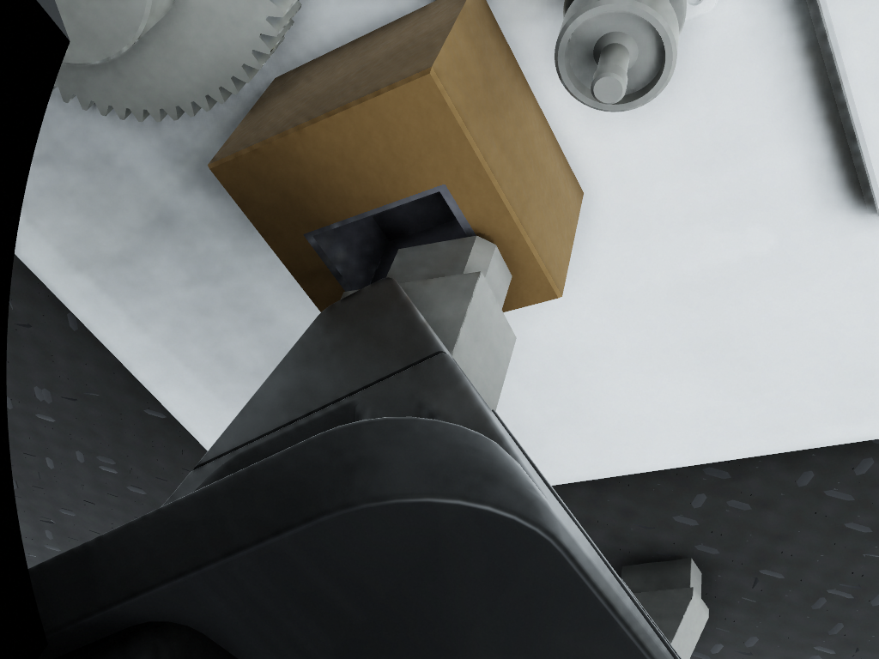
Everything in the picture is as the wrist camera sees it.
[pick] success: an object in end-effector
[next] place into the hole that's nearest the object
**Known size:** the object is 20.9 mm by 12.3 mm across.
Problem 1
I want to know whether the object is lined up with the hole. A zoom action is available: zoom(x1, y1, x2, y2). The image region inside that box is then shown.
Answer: zoom(290, 0, 720, 430)
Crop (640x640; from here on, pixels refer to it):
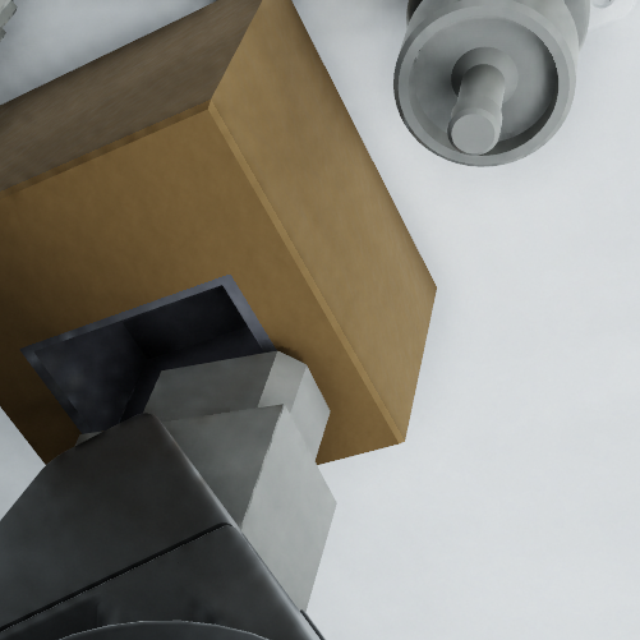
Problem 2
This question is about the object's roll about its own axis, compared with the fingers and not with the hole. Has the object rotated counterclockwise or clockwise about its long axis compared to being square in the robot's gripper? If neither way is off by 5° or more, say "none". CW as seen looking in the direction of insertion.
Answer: clockwise
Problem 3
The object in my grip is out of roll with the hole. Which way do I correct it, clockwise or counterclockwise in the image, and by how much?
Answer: Counterclockwise, by 5.7°.
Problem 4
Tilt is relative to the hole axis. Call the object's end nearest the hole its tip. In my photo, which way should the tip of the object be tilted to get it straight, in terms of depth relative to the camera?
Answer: Away from the camera
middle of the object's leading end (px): (236, 392)
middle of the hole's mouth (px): (160, 373)
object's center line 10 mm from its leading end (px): (207, 468)
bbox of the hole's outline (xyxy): [33, 284, 290, 450]
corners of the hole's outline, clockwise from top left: (33, 351), (222, 284), (290, 396), (106, 450)
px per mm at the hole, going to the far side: 7.8
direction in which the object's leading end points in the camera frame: [0.27, -0.72, 0.64]
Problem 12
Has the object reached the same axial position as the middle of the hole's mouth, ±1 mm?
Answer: yes
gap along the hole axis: 0.9 mm
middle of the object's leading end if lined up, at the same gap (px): (157, 379)
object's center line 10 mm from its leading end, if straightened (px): (210, 462)
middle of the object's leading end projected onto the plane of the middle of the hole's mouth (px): (238, 386)
